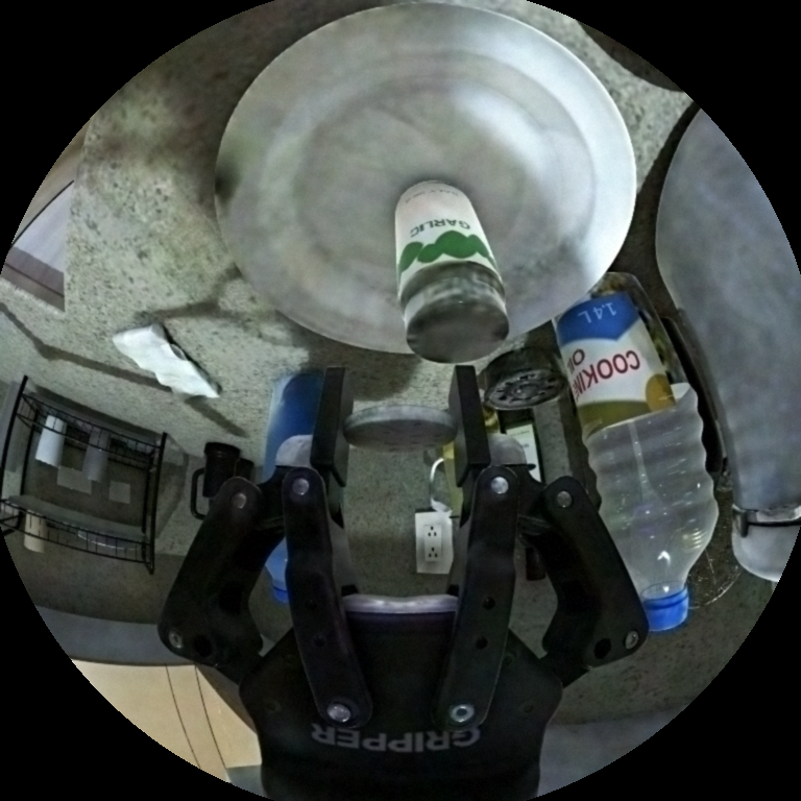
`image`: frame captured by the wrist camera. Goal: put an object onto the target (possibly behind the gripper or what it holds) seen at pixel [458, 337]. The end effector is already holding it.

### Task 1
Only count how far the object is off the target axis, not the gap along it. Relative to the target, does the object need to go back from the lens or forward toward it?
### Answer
Forward toward the lens, 1 mm.

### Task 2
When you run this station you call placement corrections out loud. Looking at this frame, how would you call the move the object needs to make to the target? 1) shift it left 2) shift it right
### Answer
2

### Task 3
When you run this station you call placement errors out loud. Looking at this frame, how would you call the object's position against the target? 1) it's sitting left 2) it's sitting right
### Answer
1
